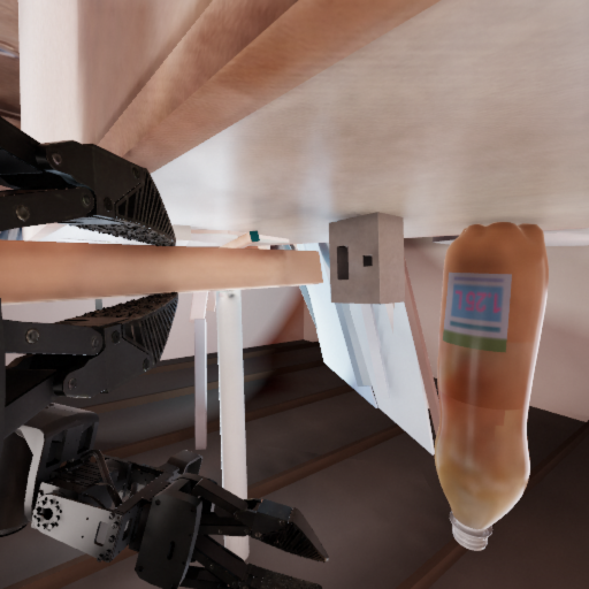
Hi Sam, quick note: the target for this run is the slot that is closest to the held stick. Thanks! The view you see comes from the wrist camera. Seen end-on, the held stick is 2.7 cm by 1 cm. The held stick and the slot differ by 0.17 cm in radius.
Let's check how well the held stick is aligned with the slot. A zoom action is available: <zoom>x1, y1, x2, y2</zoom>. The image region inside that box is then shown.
<zoom>200, 160, 390, 350</zoom>
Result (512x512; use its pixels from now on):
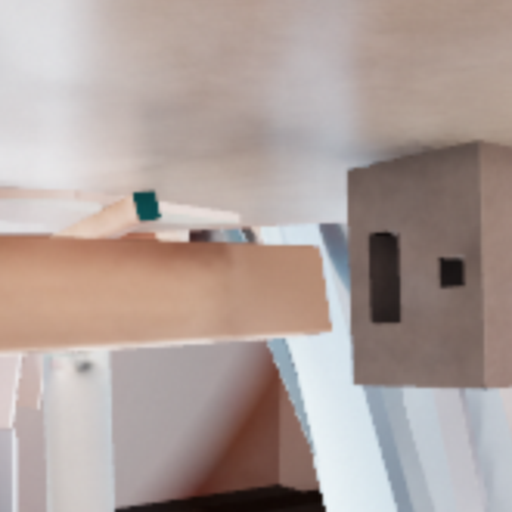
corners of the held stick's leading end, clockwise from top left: (296, 251), (320, 244), (332, 331), (308, 336)
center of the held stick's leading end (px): (314, 291)
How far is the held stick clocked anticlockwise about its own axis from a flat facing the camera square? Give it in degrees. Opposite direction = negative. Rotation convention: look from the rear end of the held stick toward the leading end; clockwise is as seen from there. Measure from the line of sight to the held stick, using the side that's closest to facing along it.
10
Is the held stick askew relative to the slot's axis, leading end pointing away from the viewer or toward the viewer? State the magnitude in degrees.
5 degrees away
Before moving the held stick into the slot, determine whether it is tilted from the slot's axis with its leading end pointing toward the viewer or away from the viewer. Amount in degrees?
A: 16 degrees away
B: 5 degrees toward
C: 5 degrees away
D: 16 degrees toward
C
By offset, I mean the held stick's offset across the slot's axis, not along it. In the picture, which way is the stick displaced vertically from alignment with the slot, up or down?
Down
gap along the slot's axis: 32 mm
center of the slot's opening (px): (384, 277)
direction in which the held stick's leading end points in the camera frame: [0.71, -0.07, 0.70]
